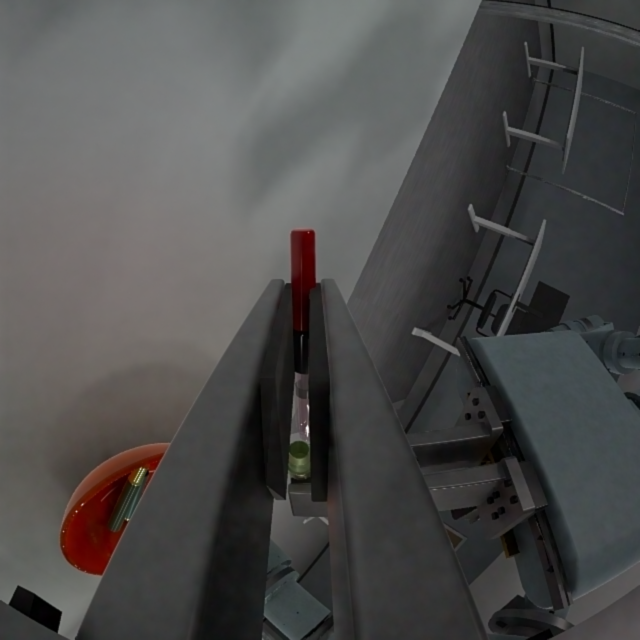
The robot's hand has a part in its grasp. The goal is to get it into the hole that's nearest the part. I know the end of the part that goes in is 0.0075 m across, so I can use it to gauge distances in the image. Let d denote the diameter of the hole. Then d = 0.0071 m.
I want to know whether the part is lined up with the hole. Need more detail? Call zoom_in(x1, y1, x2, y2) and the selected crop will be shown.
zoom_in(260, 350, 390, 480)
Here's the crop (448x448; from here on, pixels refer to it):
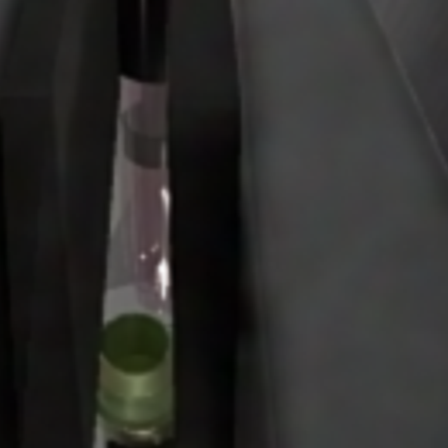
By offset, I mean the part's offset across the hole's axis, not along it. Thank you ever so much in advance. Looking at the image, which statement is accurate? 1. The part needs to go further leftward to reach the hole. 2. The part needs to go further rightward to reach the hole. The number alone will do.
1
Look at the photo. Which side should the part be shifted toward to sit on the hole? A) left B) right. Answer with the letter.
A
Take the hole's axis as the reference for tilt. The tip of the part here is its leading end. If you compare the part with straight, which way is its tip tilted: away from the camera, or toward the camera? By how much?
Toward the camera, 12 degrees
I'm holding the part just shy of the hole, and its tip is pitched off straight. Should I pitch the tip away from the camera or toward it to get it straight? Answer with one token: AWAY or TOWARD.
AWAY
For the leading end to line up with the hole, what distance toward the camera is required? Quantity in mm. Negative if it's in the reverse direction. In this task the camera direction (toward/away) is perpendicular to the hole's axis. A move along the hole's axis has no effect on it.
3.8
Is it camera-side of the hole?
No.
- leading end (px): (162, 294)
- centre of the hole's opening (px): (134, 342)
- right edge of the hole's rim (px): (169, 341)
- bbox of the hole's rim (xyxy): [99, 314, 168, 372]
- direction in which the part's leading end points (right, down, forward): [0.00, 0.90, 0.43]
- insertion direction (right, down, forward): [-0.01, 0.80, 0.60]
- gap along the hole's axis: 3.3 mm
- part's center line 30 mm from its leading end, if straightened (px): (156, 101)
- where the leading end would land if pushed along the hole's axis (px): (162, 310)
